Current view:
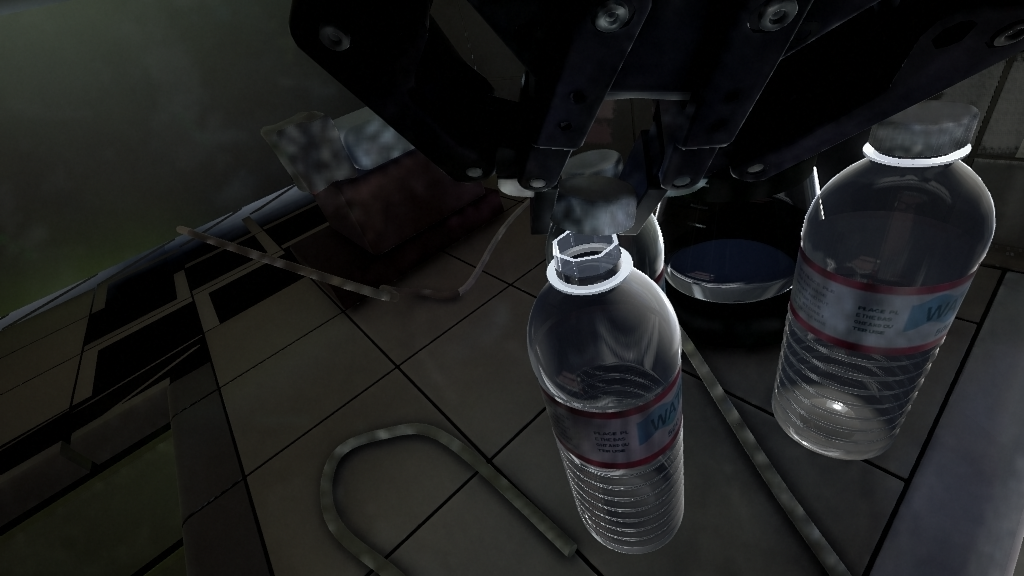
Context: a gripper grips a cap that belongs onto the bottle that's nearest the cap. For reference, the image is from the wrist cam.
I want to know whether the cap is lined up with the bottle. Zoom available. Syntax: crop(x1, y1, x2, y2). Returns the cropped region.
crop(510, 140, 670, 300)
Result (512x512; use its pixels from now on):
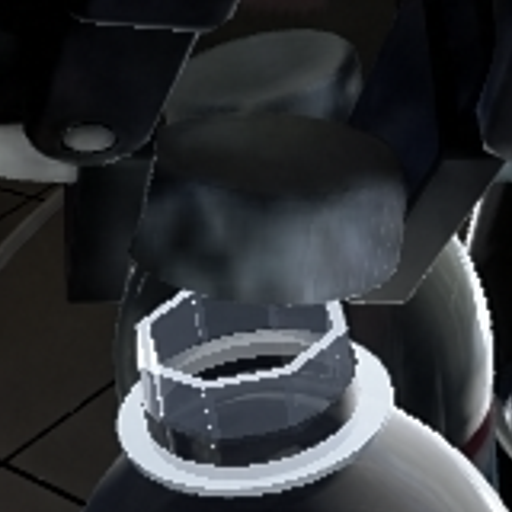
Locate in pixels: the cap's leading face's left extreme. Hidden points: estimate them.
(124, 244)
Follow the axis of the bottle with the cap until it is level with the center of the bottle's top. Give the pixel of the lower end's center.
(268, 304)
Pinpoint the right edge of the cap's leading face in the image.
(396, 254)
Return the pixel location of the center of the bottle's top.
(237, 325)
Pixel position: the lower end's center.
(259, 249)
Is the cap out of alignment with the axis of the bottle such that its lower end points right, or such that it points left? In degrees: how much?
Left, 14.0 degrees
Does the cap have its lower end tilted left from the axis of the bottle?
Yes
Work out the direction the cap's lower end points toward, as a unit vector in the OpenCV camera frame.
[0.00, 0.84, 0.54]
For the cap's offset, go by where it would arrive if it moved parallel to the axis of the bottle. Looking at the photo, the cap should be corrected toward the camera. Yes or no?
Yes
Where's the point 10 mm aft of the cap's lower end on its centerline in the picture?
(269, 162)
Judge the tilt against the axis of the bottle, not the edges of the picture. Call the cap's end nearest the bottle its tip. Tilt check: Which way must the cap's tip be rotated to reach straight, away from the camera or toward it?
The tip must be rotated 4.7° away from the camera.
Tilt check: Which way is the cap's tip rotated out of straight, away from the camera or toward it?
The tip is rotated 4.7° toward the camera.
